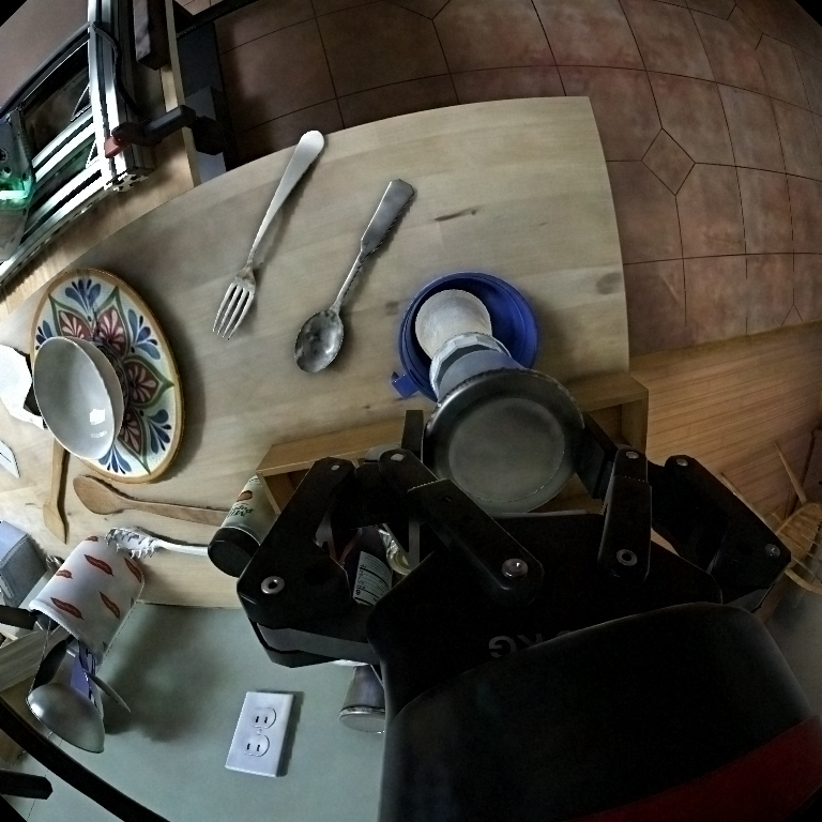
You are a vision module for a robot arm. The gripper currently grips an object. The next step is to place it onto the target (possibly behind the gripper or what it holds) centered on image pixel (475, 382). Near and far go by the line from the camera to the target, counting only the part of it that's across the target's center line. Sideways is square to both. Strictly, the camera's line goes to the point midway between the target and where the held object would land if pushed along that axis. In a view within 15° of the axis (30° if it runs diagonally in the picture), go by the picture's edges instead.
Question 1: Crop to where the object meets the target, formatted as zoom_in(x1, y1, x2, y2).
zoom_in(380, 310, 560, 490)
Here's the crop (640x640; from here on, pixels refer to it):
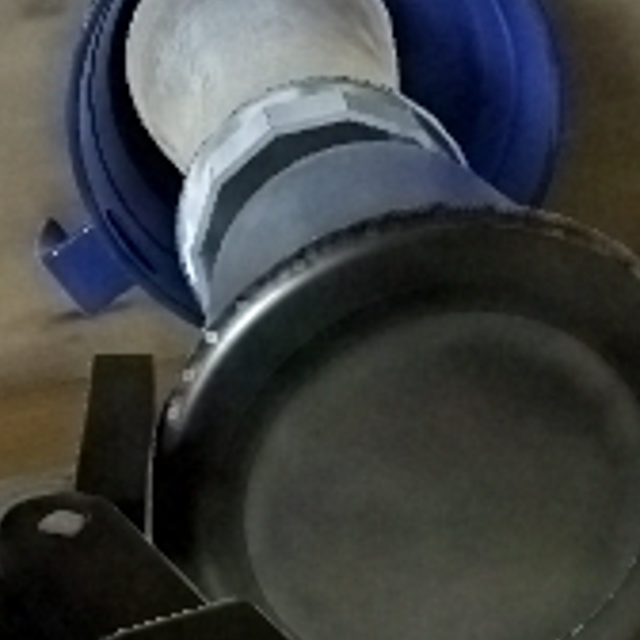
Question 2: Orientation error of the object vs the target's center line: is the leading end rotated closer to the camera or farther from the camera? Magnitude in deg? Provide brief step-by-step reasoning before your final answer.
If it were straight, the object would be seen about 24° from end-on
It's seen about 22° from end-on
Its rear end leans 24 - 22 = 2° closer to the camera, so its leading end points farther from the camera
Final answer: farther, 2 degrees
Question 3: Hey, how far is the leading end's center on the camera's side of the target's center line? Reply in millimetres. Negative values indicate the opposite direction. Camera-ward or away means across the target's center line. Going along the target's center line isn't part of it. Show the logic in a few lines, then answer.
Leading end at (372, 300), target at (339, 256)
Gap along the axis ≈ 2.9 mm
Pushed straight on, it lands at (369, 292)
Its miss has a component of 44.9 px farther from the camera
Scale that way ≈ 6.27 px/mm
Offset = 44.9 / 6.27 = 7.2 mm
Final answer: -7.2
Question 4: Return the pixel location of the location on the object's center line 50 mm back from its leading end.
(433, 453)
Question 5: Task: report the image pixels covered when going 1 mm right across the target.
6.8
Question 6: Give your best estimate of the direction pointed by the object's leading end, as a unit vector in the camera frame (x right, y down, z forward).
[0.03, -0.39, 0.92]
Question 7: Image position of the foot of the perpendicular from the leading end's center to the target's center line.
(342, 263)
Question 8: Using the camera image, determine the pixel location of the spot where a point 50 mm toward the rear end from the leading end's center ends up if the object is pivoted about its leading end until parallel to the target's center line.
(438, 464)
